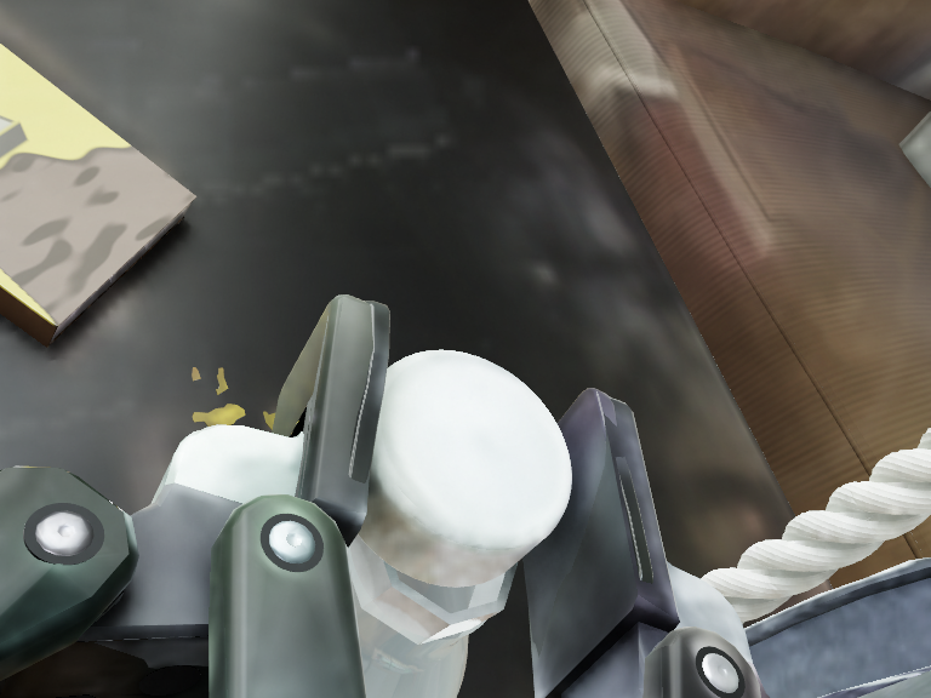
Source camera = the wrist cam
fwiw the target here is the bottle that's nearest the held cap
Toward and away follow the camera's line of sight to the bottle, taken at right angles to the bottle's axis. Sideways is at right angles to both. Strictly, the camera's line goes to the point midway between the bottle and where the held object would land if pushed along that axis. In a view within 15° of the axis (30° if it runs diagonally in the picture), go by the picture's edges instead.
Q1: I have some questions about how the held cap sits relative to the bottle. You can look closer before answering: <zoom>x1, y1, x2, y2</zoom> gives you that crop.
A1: <zoom>150, 250, 590, 690</zoom>
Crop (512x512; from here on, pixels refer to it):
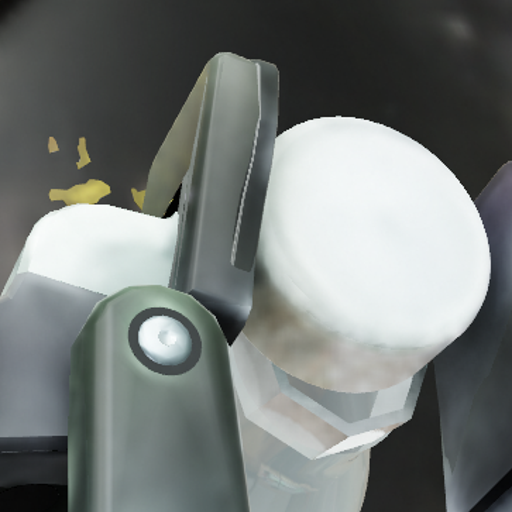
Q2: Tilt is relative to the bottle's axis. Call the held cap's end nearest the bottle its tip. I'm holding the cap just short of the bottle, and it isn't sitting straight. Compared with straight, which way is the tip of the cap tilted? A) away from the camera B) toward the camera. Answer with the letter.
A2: A
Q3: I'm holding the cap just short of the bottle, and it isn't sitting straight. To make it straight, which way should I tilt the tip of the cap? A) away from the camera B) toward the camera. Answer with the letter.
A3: B
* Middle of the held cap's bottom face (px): [333, 273]
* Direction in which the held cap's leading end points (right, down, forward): [-0.43, 0.57, 0.70]
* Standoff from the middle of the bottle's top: 3.8 mm
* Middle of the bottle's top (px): [346, 334]
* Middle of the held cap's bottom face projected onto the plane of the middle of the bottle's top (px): [316, 286]
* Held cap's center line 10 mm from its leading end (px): [370, 230]
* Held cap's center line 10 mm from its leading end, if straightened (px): [381, 234]
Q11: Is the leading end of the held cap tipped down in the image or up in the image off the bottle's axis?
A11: Down
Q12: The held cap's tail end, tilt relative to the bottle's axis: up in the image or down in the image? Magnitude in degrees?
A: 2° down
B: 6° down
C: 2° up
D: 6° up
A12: D
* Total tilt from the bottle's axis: 8°
